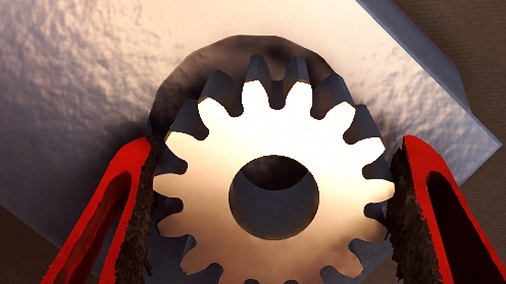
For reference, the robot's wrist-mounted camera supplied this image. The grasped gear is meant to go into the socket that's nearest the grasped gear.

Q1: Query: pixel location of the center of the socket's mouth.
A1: [254, 139]
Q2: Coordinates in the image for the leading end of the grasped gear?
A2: [274, 155]
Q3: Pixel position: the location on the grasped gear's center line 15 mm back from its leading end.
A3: [274, 179]
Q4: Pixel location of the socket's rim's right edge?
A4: [357, 115]
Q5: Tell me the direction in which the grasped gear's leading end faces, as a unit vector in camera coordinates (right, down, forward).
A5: [-0.03, -0.25, 0.97]
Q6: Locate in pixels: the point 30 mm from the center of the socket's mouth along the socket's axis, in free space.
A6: [264, 190]
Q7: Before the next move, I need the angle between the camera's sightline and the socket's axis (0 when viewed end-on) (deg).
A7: 17
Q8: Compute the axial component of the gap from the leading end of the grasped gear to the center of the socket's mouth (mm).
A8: 4
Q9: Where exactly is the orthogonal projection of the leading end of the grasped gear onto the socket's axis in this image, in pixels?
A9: [255, 145]
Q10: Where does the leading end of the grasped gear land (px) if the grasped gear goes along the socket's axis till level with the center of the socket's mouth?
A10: [273, 149]
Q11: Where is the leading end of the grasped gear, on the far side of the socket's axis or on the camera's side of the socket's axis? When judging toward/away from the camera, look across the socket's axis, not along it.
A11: Far side
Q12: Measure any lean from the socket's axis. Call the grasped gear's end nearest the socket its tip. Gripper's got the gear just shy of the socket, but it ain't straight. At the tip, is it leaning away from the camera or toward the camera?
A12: Away
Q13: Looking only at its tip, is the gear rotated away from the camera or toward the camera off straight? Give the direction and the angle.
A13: Away from the camera, 2°
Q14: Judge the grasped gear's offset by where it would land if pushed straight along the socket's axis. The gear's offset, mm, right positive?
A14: 3 mm
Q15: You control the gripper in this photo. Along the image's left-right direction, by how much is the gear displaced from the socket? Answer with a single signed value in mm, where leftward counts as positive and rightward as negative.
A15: -3 mm
